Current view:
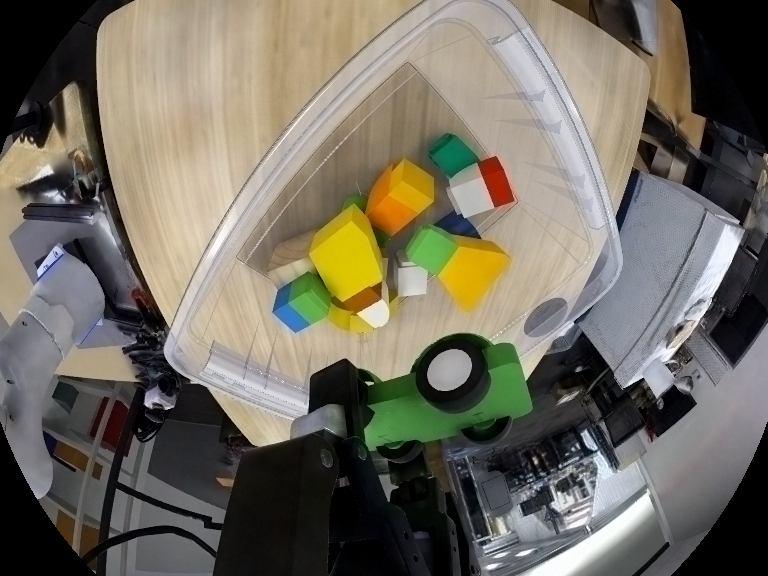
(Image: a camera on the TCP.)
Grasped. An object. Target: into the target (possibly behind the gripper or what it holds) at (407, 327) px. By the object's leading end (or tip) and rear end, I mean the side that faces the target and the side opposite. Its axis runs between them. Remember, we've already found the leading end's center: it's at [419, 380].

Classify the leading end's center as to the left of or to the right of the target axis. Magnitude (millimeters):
0.9 mm left
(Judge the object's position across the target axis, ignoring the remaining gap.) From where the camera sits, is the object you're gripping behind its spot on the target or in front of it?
In front
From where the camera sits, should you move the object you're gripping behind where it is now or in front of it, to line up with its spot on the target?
Behind
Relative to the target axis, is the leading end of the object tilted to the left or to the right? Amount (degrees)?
9° right
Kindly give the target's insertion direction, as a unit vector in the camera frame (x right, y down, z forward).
[-0.13, -0.61, 0.78]
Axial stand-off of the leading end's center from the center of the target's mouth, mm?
45.2 mm
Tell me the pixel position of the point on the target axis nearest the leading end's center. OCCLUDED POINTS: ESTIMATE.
[423, 389]
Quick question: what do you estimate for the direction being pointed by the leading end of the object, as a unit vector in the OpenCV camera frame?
[0.02, -0.64, 0.77]
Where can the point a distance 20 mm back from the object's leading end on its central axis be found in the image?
[421, 418]
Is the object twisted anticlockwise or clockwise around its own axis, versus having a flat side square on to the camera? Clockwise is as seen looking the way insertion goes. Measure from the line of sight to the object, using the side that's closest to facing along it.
Anticlockwise
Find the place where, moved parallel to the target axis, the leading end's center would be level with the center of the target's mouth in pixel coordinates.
[402, 316]
